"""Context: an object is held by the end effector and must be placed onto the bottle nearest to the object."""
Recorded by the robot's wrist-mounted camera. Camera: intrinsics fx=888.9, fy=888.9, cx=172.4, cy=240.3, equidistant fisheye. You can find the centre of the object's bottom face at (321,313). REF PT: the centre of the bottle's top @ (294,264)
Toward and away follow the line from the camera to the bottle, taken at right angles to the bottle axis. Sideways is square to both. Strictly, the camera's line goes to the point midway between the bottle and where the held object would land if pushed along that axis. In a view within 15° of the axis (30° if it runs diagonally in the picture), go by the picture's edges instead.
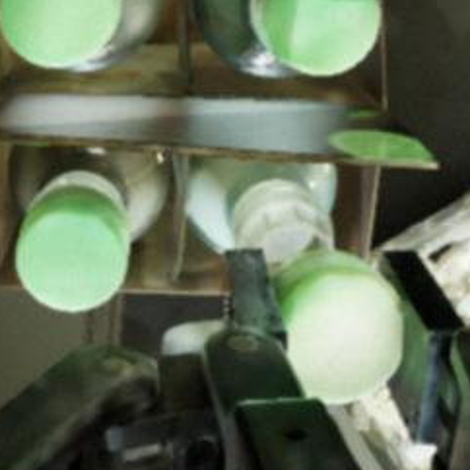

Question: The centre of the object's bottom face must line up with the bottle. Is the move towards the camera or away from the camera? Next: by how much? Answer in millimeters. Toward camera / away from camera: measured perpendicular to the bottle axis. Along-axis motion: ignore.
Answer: Away, 3 mm

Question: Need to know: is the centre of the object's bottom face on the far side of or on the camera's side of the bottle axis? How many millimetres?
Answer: Camera's side, 3 mm

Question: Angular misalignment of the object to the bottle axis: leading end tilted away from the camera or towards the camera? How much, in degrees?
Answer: Away, 10 degrees

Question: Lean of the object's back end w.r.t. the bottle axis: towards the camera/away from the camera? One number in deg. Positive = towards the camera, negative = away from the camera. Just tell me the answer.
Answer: +10

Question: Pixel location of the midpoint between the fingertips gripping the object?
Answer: (316,296)

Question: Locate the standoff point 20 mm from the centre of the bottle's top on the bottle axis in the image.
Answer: (310,298)

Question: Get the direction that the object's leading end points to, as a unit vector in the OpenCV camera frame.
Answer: [-0.02, -0.15, 0.99]

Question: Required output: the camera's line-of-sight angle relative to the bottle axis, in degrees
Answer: 23 degrees

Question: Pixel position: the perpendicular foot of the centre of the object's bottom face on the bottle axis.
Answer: (323,327)

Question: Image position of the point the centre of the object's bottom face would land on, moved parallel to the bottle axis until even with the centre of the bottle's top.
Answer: (292,251)

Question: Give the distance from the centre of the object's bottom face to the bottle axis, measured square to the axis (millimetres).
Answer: 3 mm
